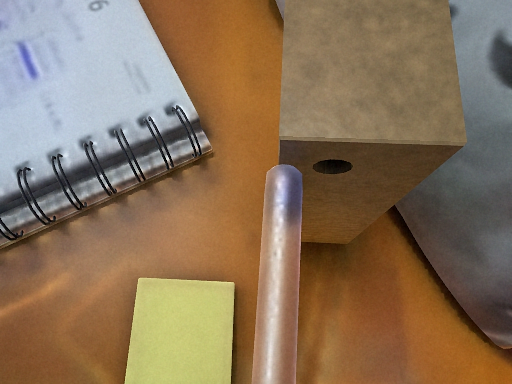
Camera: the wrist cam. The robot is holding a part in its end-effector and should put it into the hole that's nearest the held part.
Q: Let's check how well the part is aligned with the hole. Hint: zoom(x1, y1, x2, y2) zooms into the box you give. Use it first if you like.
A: zoom(210, 140, 410, 340)
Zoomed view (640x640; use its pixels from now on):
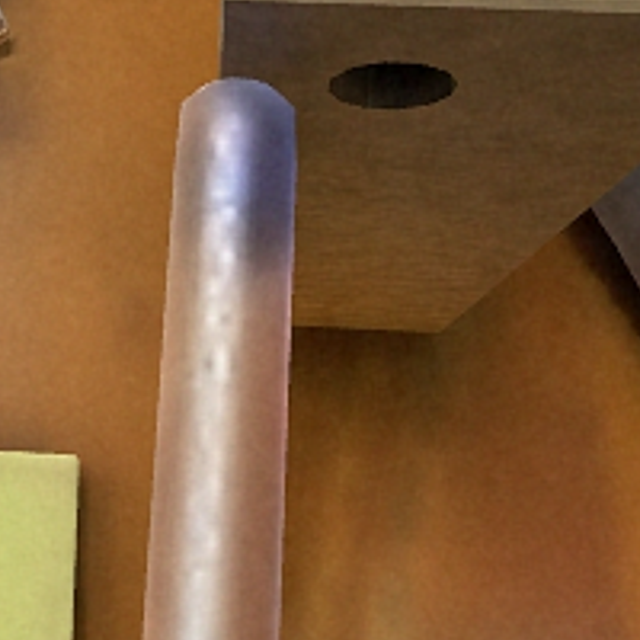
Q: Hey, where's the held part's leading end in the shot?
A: [238, 91]
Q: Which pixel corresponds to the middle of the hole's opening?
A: [391, 87]
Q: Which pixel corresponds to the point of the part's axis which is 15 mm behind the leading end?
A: [226, 335]
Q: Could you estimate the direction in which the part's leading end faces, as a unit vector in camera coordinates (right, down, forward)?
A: [0.07, -0.95, 0.29]
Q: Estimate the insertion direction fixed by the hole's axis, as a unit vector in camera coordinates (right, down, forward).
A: [0.06, -0.95, 0.30]
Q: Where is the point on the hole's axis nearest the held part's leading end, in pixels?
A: [391, 109]
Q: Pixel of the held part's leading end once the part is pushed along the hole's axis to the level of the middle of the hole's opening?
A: [239, 68]
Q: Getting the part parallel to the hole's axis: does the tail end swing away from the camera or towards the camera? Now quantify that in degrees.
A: 1° towards
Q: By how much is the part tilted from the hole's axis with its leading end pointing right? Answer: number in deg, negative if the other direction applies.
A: 1
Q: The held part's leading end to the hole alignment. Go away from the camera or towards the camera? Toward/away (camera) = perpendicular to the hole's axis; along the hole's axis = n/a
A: Away
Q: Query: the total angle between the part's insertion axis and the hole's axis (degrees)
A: 1
